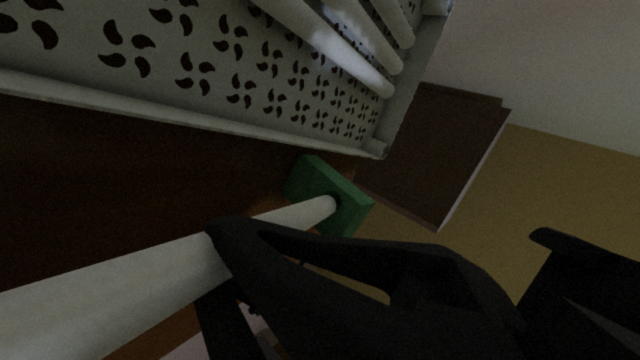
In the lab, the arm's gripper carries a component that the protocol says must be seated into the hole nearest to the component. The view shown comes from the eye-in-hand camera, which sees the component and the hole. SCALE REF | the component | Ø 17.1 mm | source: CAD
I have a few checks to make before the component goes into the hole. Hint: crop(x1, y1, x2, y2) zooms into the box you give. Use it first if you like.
crop(260, 160, 360, 260)
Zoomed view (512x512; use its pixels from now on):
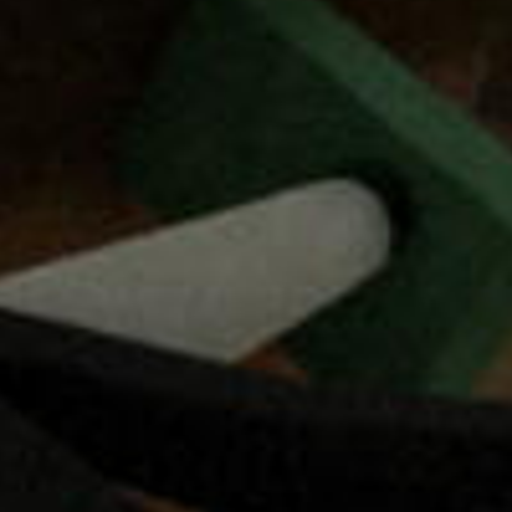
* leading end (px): [339, 232]
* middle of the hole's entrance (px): [366, 210]
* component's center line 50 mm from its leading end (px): [219, 286]
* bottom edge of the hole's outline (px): [376, 266]
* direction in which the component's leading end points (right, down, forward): [0.32, -0.03, 0.95]
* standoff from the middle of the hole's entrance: 5 mm
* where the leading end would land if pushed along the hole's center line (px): [357, 228]
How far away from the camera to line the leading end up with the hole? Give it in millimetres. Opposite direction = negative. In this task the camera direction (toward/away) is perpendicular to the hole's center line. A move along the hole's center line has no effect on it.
-2
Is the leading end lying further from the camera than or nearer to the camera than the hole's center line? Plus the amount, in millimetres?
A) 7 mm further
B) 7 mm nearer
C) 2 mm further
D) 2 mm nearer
C
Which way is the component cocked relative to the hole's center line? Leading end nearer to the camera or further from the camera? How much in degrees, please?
further, 17°
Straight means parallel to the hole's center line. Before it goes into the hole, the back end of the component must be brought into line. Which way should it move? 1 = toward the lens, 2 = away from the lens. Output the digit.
2
